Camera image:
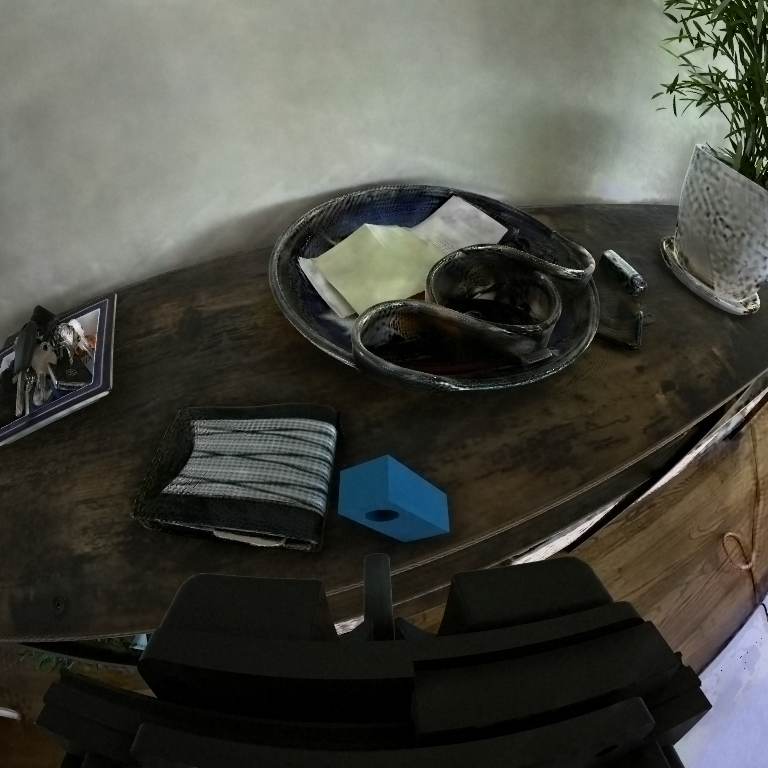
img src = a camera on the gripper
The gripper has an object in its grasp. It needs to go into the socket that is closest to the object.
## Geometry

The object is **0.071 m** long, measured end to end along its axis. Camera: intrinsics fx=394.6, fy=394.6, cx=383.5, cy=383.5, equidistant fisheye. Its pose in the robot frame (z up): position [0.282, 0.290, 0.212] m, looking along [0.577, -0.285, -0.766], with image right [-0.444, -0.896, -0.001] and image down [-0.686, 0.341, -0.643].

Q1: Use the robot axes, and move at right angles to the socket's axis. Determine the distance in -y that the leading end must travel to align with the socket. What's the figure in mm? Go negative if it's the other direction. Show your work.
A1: Move right ≈ 2.4 mm, along [-0.44, -0.90, -0.01]
Move away from the camera ≈ -0.6 mm, along [0.01, 0.01, -1.00]
y: 2.4 × -0.9 + -0.6 × 0.01 = -2.2 mm
Answer: 2.2
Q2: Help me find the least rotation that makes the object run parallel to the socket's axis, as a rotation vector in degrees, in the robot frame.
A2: [-2, -4, -2]
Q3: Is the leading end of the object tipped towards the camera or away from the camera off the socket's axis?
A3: Away
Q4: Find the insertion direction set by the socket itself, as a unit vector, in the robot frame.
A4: [0.90, -0.44, 0.00]
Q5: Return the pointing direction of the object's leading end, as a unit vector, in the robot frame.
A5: [0.91, -0.41, -0.08]
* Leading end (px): (376, 555)
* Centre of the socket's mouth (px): (381, 515)
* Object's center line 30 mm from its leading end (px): (378, 622)
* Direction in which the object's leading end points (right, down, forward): [-0.04, -0.71, 0.70]
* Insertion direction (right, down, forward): [-0.01, -0.77, 0.64]
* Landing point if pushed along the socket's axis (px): (376, 516)
